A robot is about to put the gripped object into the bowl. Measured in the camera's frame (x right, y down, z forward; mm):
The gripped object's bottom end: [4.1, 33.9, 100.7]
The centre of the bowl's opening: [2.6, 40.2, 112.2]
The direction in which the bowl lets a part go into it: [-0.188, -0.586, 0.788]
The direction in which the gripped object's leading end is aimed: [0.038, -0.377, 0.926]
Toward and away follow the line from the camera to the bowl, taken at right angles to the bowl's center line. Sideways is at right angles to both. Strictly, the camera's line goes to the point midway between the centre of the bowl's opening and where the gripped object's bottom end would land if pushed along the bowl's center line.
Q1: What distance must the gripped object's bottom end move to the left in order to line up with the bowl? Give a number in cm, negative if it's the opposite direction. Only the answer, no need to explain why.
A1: 0.24

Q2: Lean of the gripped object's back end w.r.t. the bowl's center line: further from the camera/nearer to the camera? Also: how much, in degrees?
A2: nearer, 17°

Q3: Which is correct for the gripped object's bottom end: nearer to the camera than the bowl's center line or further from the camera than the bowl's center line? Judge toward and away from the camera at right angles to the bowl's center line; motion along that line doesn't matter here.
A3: nearer

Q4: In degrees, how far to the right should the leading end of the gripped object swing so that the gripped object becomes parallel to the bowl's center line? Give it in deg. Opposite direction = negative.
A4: -10
